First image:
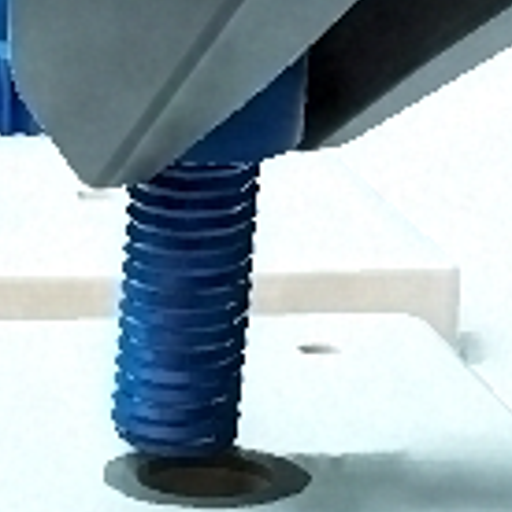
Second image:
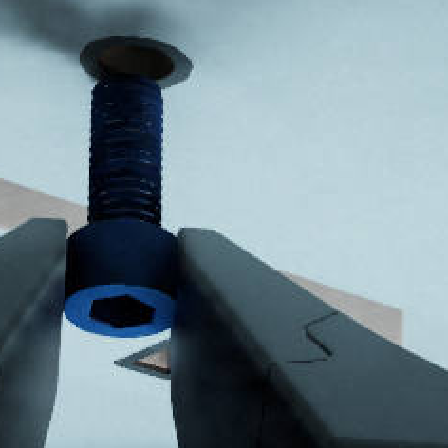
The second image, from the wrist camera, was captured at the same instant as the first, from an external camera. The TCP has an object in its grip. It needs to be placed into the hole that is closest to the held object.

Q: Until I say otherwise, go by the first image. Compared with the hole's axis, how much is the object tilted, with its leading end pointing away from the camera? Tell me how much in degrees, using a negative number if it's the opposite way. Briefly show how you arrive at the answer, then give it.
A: Leading end at (174, 430)
10 mm back along its center line: (183, 286)
If it were straight, that would be at (178, 279)
The difference has a component of 4.8 px towards the camera
At about 3.84 px/mm, that's 4.8 / 3.84 = 1.2 mm
Its tail end leans asin(1.2 / 10) = 7° that way, so its leading end points away from the camera
=> +7
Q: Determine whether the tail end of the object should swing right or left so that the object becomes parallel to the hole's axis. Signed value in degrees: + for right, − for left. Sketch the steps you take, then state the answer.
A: Leading end at (174, 430)
10 mm back along its center line: (183, 286)
If it were straight, that would be at (178, 279)
The difference has a component of 5.6 px right
At about 15.84 px/mm, that's 5.6 / 15.84 = 0.4 mm
Its tail end leans asin(0.4 / 10) = 2° that way, so its leading end points left
=> -2
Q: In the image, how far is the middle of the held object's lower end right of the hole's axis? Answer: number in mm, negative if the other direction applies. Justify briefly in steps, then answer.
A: Leading end at (174, 430), hole at (205, 475)
Gap along the axis ≈ 1.8 mm
Pushed straight in, it lands at (173, 458)
Its miss has a component of 31.9 px left
Scale that way ≈ 15.76 px/mm
Offset = 31.9 / 15.76 = 2.0 mm
=> -2.0
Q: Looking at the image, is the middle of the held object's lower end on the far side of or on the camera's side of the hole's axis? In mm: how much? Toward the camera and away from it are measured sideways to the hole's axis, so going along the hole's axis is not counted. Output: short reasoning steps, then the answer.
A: The first image: leading end at (174, 430), hole at (205, 475)
The second image: leading end at (127, 93), hole at (135, 63)
Let g be the gap along the axis, d the offset away from the first image's camera, and s the offset to the right in the first image
s ≈ -2.0 mm
In the first image it looks 2.8 mm out along the axis: 0.95 g + 0.31 d = 2.8
In the second image it looks -0.6 mm across the axis (right is positive): -0.64 d - 0.77 s = -0.6
Solving: g = 1.9 mm, d = 3.3 mm
=> far side, 3.3 mm
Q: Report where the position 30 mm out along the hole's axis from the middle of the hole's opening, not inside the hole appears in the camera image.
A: (218, 6)
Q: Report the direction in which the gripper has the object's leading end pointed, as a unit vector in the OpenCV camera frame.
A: [-0.07, 0.96, 0.27]
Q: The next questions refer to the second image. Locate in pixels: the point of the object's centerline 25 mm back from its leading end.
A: (121, 287)
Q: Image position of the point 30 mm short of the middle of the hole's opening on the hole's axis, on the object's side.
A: (112, 313)
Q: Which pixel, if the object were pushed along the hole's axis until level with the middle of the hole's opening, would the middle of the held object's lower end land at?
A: (129, 78)
